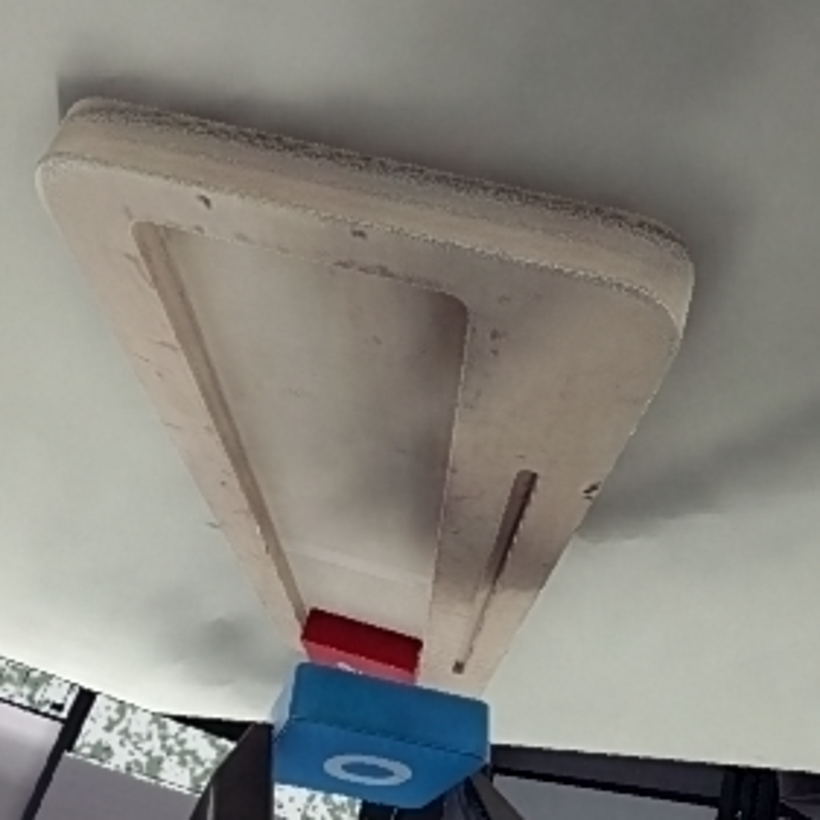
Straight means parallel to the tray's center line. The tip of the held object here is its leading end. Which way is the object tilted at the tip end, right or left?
Left
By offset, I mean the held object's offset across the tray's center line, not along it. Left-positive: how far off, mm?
-14.7 mm
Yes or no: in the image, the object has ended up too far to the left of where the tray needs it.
No
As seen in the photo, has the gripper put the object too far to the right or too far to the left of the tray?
It has put it too far to the right.
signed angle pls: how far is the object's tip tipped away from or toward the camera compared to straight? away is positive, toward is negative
+15°
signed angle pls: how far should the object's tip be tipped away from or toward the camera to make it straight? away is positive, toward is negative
-15°
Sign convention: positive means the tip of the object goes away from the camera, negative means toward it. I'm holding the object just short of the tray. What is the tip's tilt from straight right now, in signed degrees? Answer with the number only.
15
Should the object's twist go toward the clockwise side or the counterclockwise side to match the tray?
counterclockwise
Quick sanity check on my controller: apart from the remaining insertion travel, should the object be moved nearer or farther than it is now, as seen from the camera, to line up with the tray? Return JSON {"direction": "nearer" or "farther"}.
{"direction": "nearer"}
